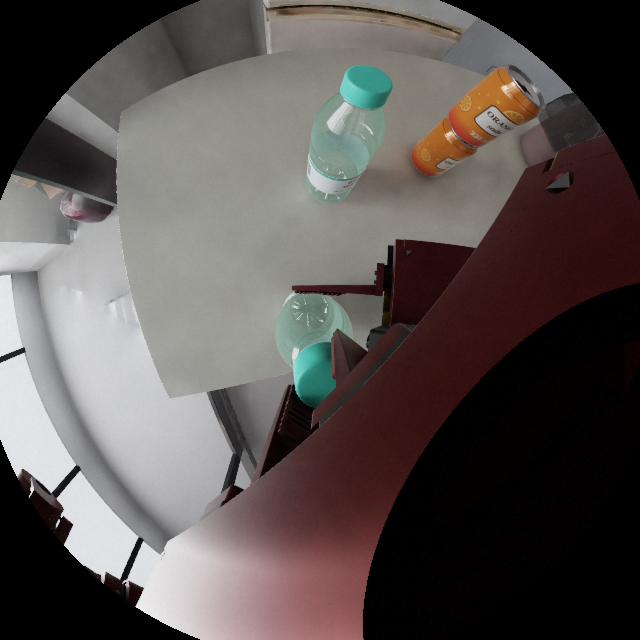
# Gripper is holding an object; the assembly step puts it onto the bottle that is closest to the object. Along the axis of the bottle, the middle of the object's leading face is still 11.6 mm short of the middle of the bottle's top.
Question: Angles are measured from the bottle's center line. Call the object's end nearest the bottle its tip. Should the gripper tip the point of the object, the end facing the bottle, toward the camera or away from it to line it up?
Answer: Away from it
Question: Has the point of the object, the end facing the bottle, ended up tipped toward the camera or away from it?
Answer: Toward the camera
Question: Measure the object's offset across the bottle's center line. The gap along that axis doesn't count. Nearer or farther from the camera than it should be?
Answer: farther
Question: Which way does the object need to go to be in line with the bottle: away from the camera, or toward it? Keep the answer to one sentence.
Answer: It needs to go toward the camera.
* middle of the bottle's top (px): (320, 357)
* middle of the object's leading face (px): (323, 368)
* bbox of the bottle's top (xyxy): [292, 330, 348, 382]
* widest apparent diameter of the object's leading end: 60 px
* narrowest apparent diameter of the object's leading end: 49 px
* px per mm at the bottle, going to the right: 1.7
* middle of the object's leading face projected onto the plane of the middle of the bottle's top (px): (321, 360)
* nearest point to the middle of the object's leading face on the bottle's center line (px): (322, 364)
